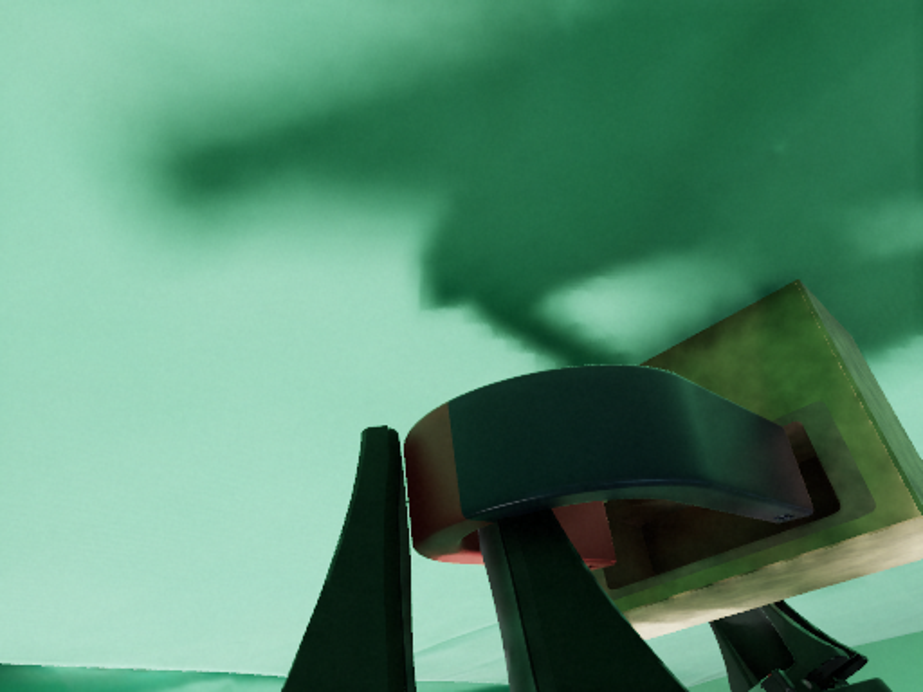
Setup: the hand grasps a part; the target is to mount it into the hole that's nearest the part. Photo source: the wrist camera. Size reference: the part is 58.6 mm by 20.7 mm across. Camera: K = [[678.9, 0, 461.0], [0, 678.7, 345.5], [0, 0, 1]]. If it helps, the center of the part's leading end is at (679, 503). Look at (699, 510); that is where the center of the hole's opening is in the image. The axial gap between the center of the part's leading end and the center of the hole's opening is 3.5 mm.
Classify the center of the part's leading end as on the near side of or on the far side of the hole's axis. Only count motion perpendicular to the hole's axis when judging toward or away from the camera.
Far side

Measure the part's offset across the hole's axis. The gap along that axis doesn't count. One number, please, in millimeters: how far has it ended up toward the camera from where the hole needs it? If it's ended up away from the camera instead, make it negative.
-3.4 mm

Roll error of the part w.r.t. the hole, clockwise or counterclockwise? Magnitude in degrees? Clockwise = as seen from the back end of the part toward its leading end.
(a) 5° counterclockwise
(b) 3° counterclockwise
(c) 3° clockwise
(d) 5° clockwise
d

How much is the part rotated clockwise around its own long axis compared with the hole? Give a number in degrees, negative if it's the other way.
5

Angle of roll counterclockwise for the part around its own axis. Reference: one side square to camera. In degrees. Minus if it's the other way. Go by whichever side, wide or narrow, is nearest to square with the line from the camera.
26

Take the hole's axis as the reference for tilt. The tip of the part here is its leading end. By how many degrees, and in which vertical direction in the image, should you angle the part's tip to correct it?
4° down

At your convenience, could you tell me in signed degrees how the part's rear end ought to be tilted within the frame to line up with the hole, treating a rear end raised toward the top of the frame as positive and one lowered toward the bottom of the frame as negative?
+4°
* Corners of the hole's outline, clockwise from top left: (587, 510), (800, 419), (843, 511), (608, 592)
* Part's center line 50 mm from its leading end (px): (561, 478)
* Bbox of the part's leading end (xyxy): [572, 424, 817, 571]
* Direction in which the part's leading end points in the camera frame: [0.68, 0.26, 0.69]
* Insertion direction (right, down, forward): [0.68, 0.33, 0.65]
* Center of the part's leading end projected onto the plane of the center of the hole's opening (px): (686, 506)
